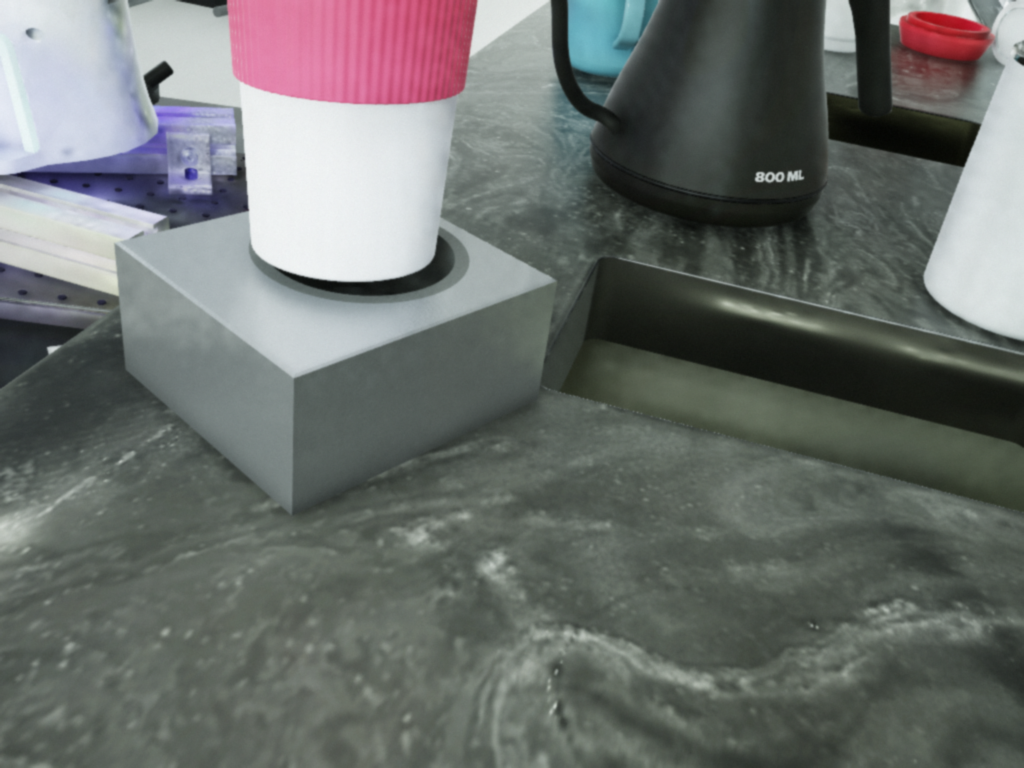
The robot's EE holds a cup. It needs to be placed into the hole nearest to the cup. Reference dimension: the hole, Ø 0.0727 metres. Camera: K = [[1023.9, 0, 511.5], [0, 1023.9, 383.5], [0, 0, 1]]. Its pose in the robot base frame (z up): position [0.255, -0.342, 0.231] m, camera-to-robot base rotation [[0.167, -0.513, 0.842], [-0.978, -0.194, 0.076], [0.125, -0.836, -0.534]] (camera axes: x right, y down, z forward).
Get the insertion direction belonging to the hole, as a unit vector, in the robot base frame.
[0.00, 0.00, -1.00]
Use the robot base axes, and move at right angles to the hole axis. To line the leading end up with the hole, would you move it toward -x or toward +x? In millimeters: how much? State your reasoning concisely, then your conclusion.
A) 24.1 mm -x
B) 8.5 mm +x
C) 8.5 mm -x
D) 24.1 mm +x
Move to the right ≈ 6.3 mm, along [0.28, -0.96, 0.00]
Move away from the viewer ≈ 7.0 mm, along [0.96, 0.28, 0.00]
x: 6.3 × 0.28 + 7.0 × 0.96 = 8.5 mm
Answer: B
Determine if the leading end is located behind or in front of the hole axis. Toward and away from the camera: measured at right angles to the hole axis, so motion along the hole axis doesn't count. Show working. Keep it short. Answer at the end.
Leading end at (344, 248), hole at (361, 250)
Gap along the axis ≈ 3.9 mm
Pushed straight in, it lands at (344, 257)
Its miss has a component of 8.1 px toward the viewer
Scale that way ≈ 1.15 px/mm
Offset = 8.1 / 1.15 = 7.0 mm
Answer: In front
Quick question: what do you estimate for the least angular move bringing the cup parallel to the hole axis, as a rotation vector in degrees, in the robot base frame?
[2, -5, 0]
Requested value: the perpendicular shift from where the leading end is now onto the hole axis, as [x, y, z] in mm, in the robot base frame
[8.5, -4.1, 0.0]
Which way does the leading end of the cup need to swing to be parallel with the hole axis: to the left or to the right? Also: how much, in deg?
0°
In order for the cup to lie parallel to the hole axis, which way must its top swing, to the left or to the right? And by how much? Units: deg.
0°
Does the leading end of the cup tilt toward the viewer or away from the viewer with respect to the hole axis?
Toward
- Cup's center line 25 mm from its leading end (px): (346, 184)
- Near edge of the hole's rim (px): (359, 295)
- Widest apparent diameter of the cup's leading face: 183 px
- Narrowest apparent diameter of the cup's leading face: 65 px
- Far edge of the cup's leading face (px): (346, 218)
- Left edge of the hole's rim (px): (264, 244)
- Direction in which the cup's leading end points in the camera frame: [-0.11, 0.88, 0.46]
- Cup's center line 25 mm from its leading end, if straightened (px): (346, 186)
